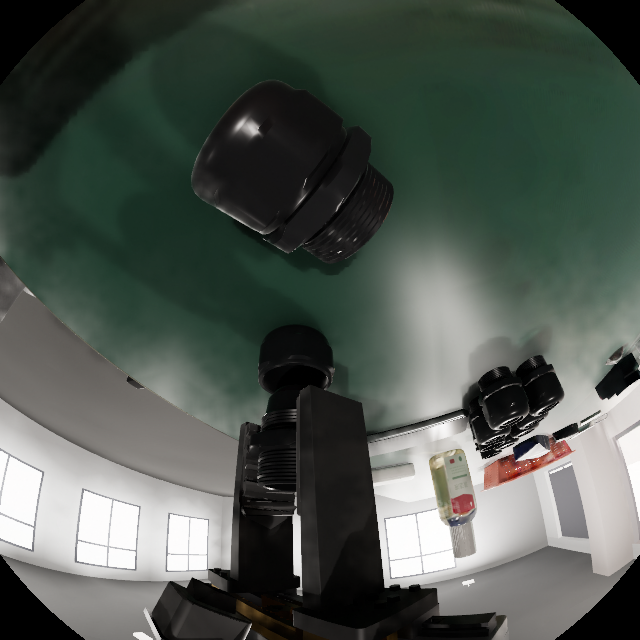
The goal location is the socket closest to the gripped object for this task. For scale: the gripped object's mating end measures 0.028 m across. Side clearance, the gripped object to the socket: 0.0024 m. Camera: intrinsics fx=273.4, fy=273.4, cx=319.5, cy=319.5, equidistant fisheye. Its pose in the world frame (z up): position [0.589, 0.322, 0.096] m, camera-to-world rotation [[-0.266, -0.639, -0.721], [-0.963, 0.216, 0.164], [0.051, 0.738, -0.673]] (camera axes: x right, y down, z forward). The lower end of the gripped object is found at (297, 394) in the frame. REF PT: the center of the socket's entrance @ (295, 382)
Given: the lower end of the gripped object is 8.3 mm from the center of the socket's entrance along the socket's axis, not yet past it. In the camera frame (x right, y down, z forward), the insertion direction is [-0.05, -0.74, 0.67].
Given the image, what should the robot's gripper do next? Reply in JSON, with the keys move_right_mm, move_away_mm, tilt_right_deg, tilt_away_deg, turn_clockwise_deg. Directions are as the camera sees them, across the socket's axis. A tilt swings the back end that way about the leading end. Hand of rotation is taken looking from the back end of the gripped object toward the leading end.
{"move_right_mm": -0.9, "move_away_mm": 3.3, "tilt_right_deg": 1, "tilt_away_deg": 0, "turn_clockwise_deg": 0}

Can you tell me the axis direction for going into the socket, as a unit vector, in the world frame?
[0.00, 0.00, -1.00]

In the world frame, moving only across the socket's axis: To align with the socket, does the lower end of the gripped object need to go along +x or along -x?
-x

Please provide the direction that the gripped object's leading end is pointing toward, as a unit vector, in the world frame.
[-0.01, -0.02, -1.00]

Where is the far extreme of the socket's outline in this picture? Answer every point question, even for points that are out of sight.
(295, 397)

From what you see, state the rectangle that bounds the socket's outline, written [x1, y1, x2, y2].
[263, 365, 327, 396]

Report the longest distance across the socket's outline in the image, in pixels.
64 px

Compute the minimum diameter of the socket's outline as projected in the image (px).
32 px

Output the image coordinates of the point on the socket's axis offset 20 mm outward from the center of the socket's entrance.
(295, 418)

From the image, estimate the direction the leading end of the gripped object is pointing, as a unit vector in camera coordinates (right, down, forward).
[-0.03, -0.74, 0.67]

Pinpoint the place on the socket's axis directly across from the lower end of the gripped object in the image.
(295, 397)

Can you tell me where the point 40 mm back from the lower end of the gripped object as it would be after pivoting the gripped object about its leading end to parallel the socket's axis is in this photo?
(298, 475)

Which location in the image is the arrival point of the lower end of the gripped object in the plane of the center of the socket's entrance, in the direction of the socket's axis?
(297, 379)
